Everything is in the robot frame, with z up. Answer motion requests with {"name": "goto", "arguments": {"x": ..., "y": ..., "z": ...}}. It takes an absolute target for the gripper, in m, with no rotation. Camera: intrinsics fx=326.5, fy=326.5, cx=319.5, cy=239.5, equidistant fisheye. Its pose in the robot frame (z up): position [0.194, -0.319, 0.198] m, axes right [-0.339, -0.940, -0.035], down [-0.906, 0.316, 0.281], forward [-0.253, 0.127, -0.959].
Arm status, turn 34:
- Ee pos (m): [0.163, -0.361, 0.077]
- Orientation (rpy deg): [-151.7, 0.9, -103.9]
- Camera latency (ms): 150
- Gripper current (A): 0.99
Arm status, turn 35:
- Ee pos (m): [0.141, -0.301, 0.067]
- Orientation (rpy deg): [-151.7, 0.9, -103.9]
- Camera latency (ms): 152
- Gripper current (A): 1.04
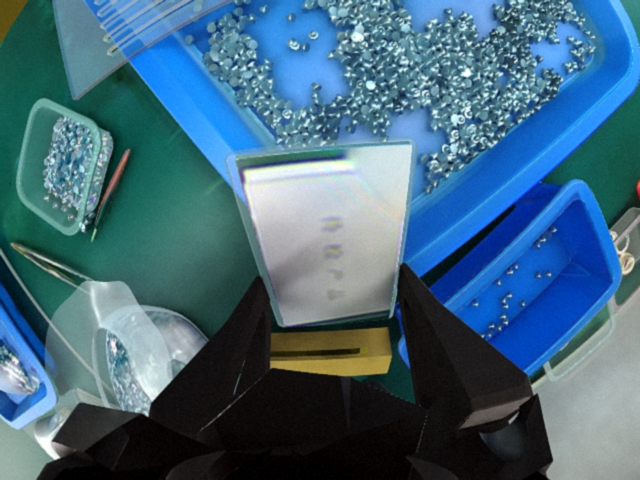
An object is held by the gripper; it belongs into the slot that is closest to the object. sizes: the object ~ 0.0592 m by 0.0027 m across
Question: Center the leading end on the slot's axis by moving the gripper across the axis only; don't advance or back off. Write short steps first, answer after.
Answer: Now at [0.141, -0.301, 0.067]
Move by [0.002, 0.017, 0.004]
x: 0.141 + 0.002 = 0.143
y: -0.301 + 0.017 = -0.284
z: 0.067 + 0.004 = 0.071
Final answer: {"name": "goto", "arguments": {"x": 0.143, "y": -0.284, "z": 0.071}}
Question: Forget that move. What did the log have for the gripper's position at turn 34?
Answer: [0.163, -0.361, 0.077]
